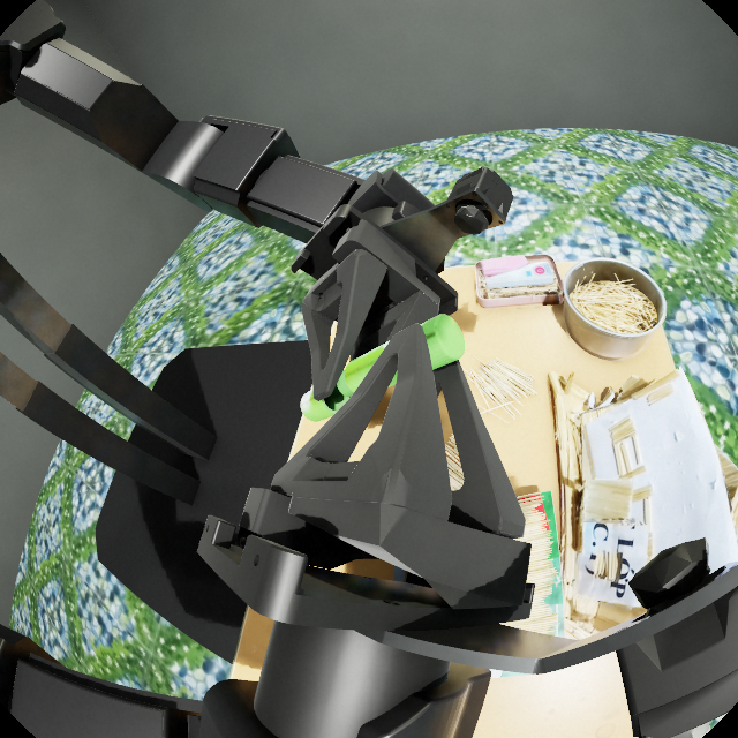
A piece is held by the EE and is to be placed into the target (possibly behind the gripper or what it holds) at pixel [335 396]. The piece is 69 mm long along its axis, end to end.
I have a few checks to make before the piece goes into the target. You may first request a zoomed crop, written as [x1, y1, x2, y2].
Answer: [300, 330, 420, 450]
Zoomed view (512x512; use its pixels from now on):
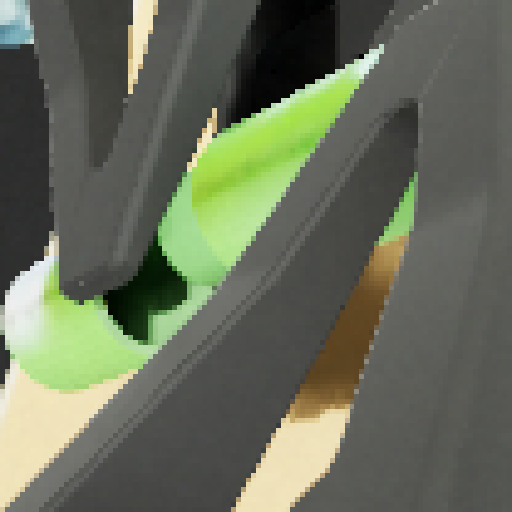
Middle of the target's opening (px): (151, 285)
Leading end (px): (205, 229)
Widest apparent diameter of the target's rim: 125 px
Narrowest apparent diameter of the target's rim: 101 px
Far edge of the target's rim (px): (196, 263)
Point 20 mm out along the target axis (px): (242, 243)
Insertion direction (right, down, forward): [-0.61, 0.31, 0.73]
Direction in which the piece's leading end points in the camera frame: [-0.63, 0.30, 0.72]
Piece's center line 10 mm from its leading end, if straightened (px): (253, 205)
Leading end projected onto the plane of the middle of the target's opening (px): (153, 255)
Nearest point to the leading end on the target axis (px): (204, 261)
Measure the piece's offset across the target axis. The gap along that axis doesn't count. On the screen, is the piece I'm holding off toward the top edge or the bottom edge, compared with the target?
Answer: top
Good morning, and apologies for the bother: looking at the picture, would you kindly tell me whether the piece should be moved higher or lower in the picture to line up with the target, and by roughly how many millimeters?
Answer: Lower, by 3.5 mm
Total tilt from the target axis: 1°
